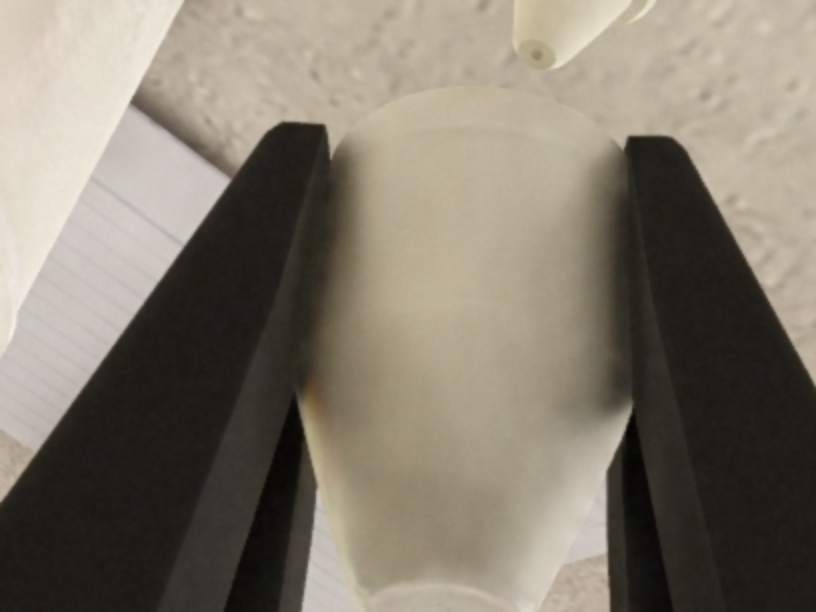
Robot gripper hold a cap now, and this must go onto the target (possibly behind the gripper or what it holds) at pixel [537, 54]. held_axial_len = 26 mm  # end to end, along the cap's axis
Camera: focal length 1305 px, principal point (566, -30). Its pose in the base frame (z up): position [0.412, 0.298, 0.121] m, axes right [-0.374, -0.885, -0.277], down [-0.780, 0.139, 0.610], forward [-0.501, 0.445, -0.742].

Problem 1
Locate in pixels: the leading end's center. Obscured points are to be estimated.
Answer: (483, 187)
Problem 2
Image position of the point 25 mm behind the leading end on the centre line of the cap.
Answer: (445, 595)
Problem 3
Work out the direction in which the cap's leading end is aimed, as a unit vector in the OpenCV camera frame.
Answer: [0.03, -0.67, 0.74]
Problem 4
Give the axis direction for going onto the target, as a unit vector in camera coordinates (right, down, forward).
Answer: [0.28, -0.61, 0.74]
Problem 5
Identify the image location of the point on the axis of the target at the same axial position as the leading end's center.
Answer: (479, 185)
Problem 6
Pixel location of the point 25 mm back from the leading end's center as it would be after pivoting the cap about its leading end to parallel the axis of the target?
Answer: (317, 564)
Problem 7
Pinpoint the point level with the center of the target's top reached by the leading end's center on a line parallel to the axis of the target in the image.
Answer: (541, 57)
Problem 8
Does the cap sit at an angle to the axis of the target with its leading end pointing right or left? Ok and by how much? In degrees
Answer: left, 15°
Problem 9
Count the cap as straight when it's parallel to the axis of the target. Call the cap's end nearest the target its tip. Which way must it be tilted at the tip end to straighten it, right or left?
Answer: right
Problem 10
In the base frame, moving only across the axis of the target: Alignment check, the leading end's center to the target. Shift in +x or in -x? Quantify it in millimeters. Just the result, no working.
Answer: +x, 0.3 mm
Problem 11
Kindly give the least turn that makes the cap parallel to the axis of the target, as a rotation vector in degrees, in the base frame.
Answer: [-12, 8, 0]
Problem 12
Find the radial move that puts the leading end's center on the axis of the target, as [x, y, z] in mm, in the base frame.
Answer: [0.3, 0.2, 0.0]
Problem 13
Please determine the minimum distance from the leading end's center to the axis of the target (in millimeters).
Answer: 0.3 mm
